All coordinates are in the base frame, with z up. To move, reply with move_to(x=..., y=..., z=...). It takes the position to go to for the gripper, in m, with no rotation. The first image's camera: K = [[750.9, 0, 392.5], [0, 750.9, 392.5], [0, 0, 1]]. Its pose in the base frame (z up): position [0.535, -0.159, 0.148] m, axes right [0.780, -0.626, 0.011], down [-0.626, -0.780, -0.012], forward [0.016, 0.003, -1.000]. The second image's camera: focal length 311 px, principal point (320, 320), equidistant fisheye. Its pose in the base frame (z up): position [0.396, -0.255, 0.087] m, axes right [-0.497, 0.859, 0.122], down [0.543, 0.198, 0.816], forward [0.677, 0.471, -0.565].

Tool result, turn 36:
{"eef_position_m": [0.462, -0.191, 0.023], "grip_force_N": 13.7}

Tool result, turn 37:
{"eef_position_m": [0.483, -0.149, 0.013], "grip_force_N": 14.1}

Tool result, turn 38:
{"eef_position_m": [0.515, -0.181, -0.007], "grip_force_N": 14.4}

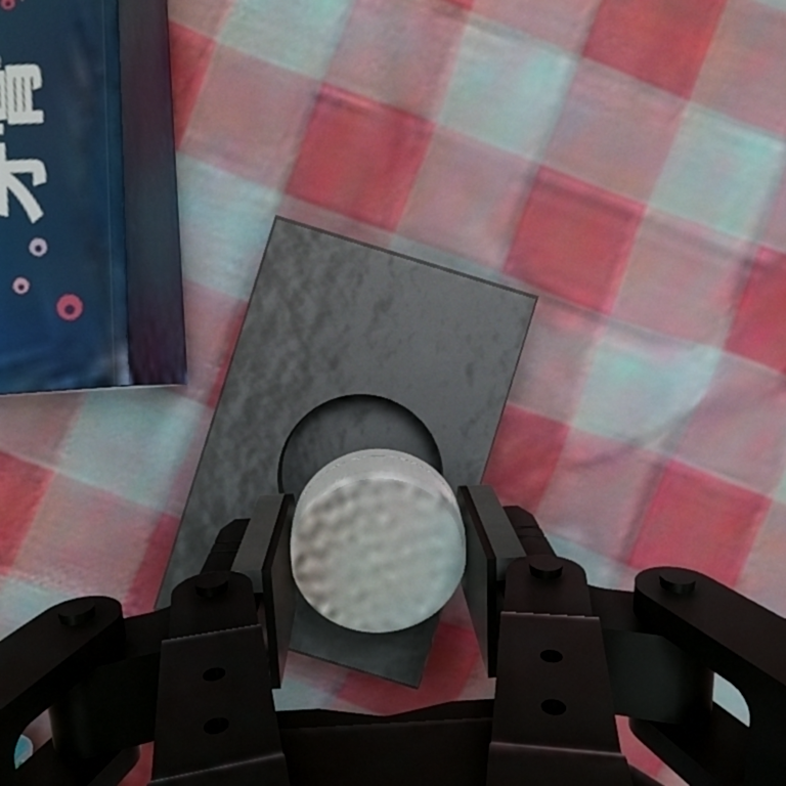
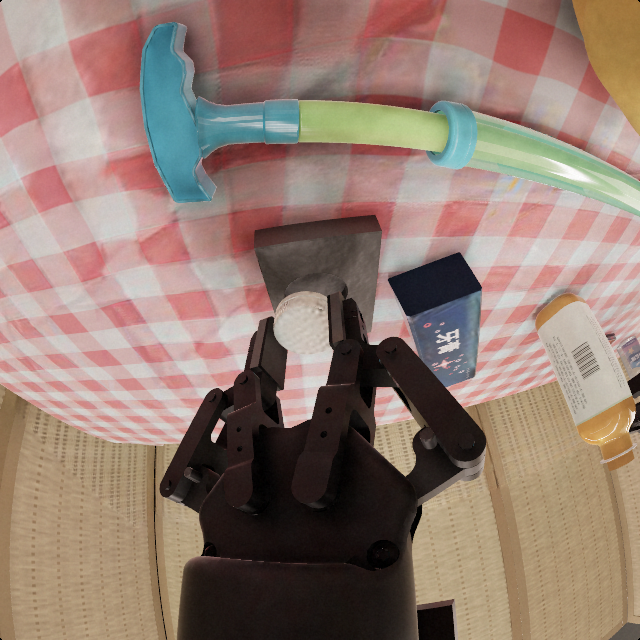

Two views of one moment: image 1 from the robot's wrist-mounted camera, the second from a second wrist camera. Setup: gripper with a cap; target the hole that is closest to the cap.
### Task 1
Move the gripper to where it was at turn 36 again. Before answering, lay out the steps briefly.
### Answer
Now at [0.515, -0.181, -0.007]
Move by [-0.053, -0.010, 0.030]
x: 0.515 - 0.053 = 0.462
y: -0.181 - 0.010 = -0.191
z: -0.007 + 0.030 = 0.023
Answer: move_to(x=0.462, y=-0.191, z=0.023)
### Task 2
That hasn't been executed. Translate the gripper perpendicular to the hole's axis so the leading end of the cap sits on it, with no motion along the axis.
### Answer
move_to(x=0.517, y=-0.172, z=-0.007)
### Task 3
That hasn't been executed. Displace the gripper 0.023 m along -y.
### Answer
move_to(x=0.515, y=-0.204, z=-0.007)
